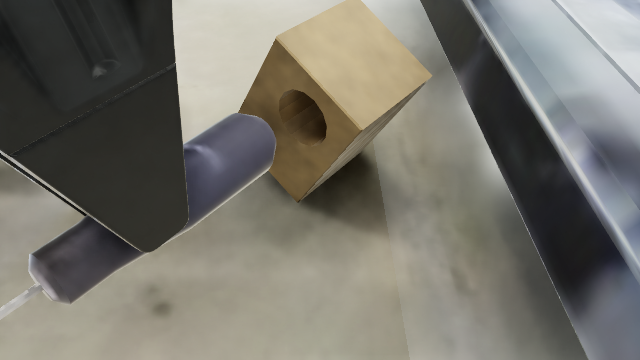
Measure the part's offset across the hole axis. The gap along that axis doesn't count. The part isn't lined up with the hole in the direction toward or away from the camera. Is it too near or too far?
Too near

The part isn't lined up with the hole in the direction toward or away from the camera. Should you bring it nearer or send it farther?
Farther

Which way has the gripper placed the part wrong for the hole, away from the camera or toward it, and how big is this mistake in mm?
Toward the camera, 5.9 mm.

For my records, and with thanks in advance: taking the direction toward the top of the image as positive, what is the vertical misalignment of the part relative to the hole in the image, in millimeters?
+2.5 mm

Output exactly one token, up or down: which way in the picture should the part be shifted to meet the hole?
down

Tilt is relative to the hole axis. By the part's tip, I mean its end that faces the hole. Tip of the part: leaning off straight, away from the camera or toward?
Toward

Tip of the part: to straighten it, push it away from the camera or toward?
Away
